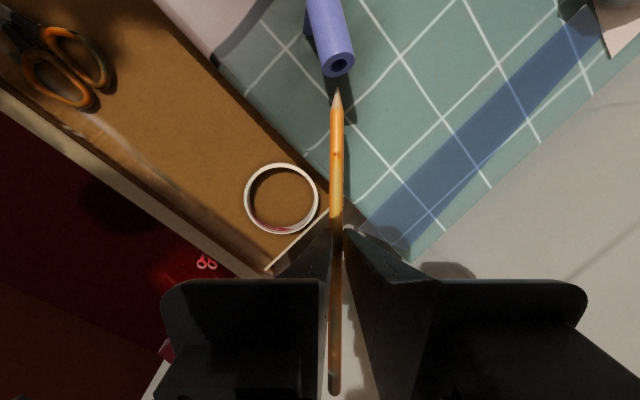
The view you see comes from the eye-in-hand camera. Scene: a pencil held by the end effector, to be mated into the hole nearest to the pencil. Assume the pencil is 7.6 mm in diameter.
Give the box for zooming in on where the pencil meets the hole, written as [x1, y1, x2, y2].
[300, 30, 400, 130]
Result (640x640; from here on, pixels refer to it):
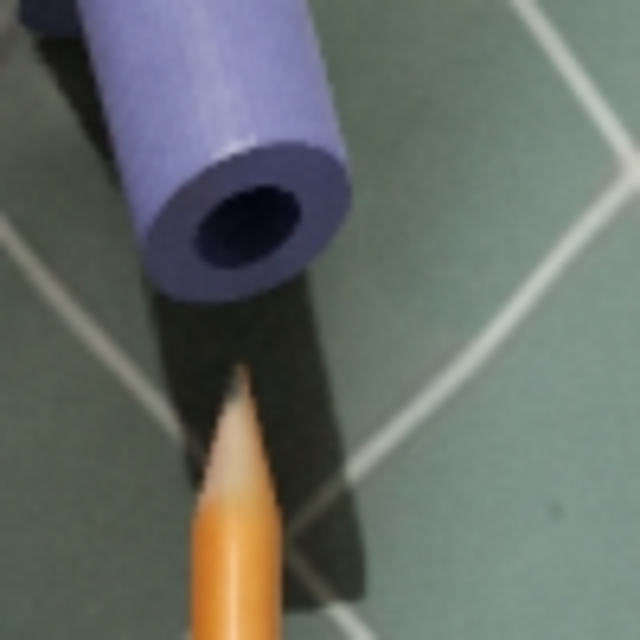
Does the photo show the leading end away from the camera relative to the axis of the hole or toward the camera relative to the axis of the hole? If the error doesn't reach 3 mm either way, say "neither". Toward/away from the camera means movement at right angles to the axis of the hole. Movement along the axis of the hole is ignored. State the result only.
Away
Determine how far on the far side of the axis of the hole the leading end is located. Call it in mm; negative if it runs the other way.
5.1
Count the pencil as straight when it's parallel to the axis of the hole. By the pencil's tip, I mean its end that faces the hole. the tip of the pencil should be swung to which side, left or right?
left
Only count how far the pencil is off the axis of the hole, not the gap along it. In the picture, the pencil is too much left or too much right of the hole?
Too much left
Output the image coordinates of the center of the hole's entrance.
[246, 229]
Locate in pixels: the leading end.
[238, 360]
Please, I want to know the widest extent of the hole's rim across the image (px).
115 px
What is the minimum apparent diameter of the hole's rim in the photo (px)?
70 px
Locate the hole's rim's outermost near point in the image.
[238, 192]
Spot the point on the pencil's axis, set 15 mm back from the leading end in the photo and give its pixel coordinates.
[236, 538]
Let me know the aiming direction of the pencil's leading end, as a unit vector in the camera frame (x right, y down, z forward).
[0.01, -1.00, -0.01]
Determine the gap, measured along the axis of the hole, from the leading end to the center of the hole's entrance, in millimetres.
7.0 mm
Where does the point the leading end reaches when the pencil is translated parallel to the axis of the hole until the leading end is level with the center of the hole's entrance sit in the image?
[219, 282]
